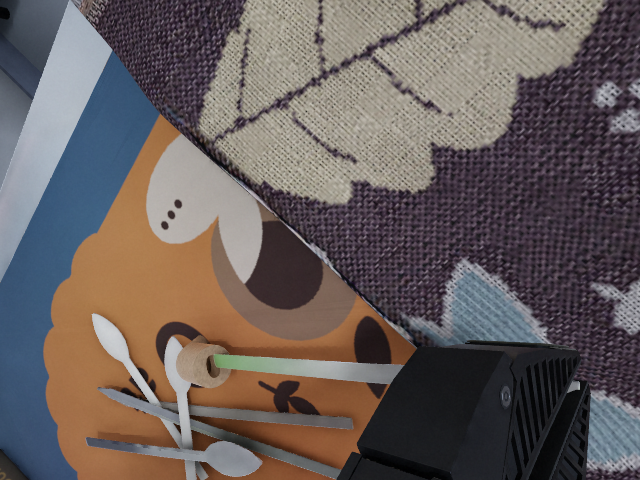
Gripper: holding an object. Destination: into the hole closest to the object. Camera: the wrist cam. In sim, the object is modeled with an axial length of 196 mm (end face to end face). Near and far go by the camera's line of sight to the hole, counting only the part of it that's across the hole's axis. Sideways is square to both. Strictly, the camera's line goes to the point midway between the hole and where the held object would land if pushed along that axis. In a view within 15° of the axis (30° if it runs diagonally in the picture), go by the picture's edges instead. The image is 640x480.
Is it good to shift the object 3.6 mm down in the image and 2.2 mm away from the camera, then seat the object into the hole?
Not yet. Tilt the object's tail end 4 degrees down in the image and 10 degrees toward the camera, pivoting on its leading end. Then make that move, and push it straight in.

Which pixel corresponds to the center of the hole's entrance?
[213, 366]

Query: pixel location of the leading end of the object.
[215, 360]

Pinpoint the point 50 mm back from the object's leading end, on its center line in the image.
[268, 364]

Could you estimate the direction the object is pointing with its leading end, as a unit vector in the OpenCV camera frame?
[-0.73, 0.15, 0.67]

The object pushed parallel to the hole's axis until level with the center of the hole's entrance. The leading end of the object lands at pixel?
[211, 359]
